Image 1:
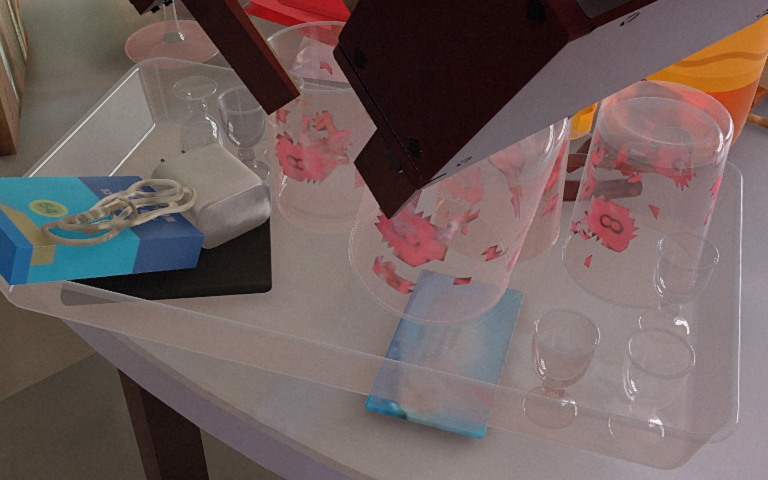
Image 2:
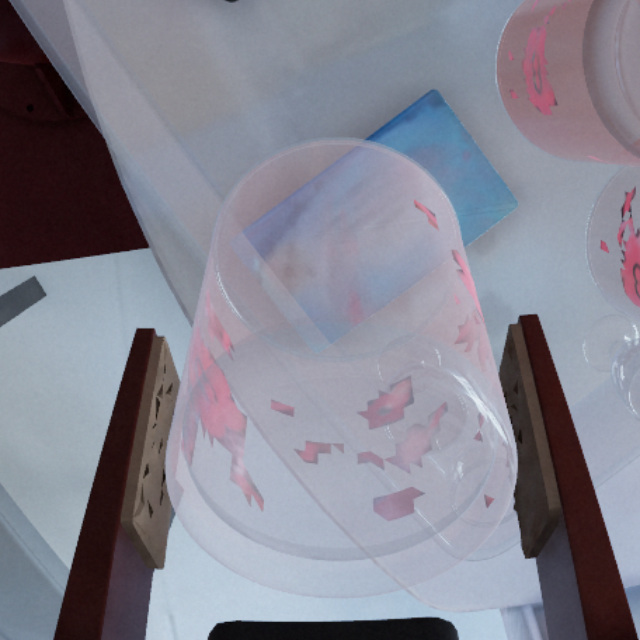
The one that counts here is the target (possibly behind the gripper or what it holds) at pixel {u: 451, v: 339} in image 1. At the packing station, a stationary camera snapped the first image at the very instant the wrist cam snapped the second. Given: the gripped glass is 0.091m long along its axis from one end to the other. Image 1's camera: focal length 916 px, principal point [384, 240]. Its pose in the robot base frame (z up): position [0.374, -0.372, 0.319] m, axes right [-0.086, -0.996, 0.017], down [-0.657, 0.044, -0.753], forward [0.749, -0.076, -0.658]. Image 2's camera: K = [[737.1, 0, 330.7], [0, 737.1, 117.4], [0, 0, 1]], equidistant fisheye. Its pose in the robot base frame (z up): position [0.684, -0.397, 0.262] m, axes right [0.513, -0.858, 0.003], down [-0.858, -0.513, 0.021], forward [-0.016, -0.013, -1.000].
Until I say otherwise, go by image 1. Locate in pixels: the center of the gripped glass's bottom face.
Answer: [429, 256]
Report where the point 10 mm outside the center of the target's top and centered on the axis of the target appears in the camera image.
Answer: [452, 324]
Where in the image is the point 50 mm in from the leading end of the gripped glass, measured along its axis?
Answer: [457, 177]
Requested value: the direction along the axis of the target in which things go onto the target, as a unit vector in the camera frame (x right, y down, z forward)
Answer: [-0.02, 0.75, 0.66]
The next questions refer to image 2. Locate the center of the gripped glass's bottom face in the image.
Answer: [336, 256]
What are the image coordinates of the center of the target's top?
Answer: [382, 219]
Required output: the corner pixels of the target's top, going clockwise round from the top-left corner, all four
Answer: [240, 231], [435, 85], [522, 205], [330, 346]
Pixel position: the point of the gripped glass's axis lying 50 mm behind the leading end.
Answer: [339, 362]
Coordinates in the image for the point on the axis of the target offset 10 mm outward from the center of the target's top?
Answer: [385, 224]
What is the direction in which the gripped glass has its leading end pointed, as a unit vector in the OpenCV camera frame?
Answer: [-0.01, -0.27, 0.96]
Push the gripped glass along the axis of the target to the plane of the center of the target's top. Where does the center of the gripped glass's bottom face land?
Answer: [335, 220]
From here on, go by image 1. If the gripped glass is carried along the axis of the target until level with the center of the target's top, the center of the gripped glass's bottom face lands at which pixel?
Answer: [422, 355]
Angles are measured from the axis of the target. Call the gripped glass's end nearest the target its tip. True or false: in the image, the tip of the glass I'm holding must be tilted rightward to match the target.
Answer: True
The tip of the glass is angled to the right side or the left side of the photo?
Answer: It is angled to the left side.
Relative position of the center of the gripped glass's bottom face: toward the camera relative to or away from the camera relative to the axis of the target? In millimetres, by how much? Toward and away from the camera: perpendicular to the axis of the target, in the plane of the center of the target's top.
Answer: toward, 11 mm
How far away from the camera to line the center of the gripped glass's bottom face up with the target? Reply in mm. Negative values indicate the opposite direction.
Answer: 11
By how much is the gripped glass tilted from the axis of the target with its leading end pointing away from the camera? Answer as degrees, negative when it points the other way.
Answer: 11
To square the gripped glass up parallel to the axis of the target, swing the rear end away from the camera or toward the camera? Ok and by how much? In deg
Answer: away, 11 degrees
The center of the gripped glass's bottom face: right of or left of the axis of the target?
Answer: left
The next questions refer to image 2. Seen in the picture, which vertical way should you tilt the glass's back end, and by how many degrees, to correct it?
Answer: Up, 15°
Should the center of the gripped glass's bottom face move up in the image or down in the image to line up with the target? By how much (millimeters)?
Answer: 0 mm
